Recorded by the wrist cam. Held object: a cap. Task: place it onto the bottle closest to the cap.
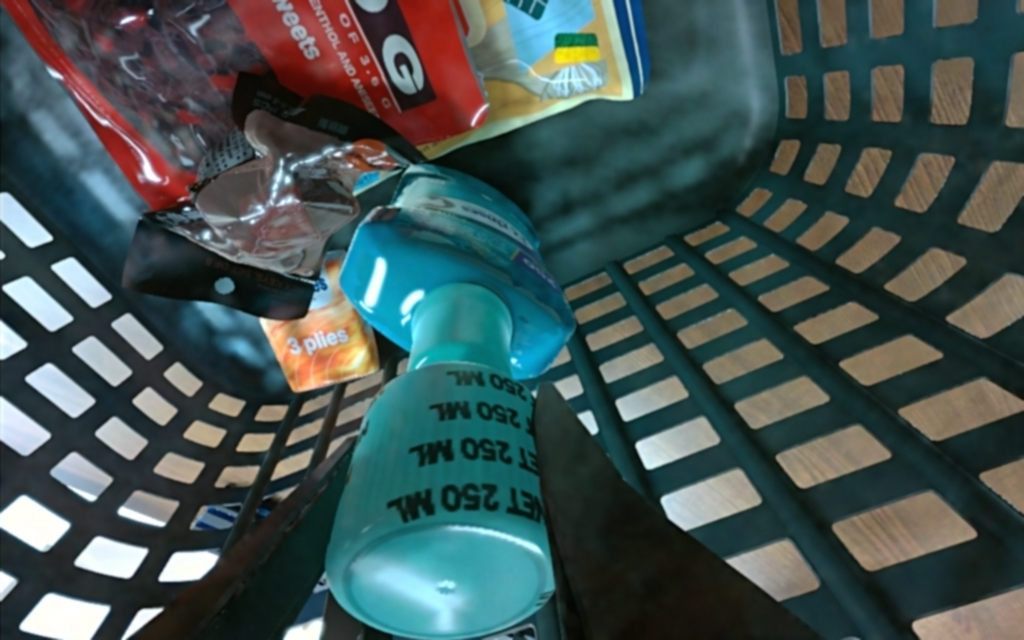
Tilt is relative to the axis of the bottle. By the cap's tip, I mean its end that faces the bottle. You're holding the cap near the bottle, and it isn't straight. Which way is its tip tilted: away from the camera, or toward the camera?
toward
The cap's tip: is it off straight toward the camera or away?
Toward, by 2°.
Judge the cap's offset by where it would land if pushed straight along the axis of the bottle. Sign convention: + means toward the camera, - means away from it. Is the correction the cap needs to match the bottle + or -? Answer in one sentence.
The correction is -.
